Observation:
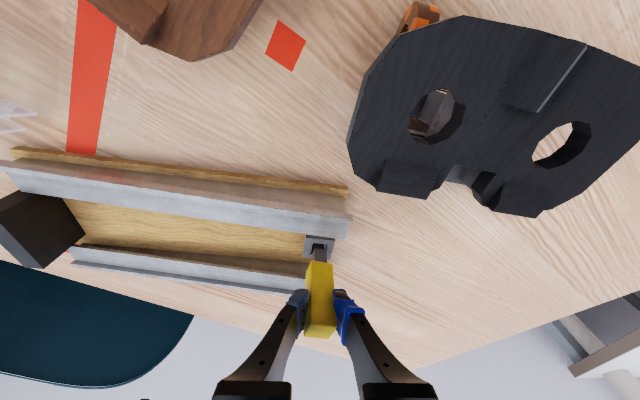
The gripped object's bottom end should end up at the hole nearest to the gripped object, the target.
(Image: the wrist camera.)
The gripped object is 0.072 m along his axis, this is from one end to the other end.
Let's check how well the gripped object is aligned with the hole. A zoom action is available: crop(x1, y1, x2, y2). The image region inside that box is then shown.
crop(260, 210, 360, 310)
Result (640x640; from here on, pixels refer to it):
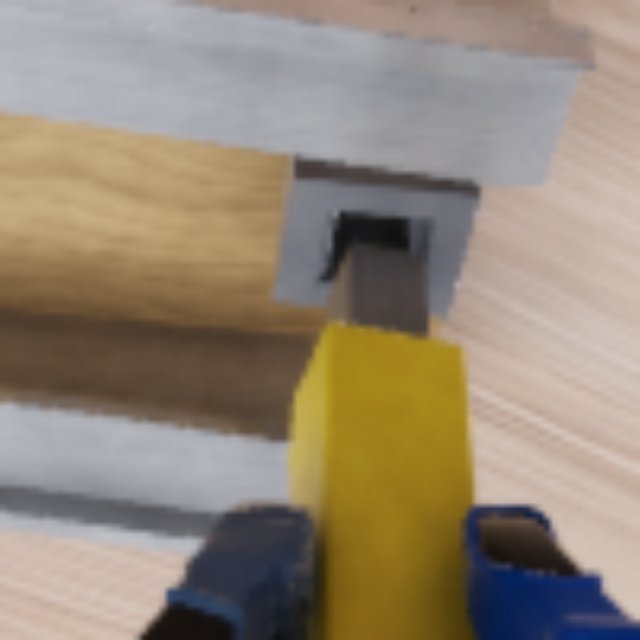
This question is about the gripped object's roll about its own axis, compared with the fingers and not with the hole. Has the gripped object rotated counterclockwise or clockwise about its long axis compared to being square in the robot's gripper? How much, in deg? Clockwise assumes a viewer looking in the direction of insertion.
Hard to tell from this view: somewhere between 24° clockwise and 4° counterclockwise. A closer look or another angle would help.
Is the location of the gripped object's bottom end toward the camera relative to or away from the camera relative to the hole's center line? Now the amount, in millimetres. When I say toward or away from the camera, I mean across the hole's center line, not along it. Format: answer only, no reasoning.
away, 0.2 mm
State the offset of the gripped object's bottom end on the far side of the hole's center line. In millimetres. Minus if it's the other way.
+0.2
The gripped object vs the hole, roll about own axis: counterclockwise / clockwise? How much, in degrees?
Hard to tell from this view: probably between 18° clockwise and 10° counterclockwise. I'd look again from closer, or from another side.
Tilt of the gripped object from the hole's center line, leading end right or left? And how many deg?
0°
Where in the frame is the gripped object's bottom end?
(375, 267)
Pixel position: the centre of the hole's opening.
(374, 251)
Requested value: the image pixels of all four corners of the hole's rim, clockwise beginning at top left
(331, 213), (431, 222), (415, 288), (319, 280)
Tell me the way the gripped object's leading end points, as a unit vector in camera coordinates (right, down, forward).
[-0.02, -0.59, 0.81]
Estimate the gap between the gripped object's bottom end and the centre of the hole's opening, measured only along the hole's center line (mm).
2.8 mm
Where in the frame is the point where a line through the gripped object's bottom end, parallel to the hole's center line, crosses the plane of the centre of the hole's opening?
(375, 252)
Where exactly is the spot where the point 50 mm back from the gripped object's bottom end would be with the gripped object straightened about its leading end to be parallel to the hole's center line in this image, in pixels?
(378, 588)
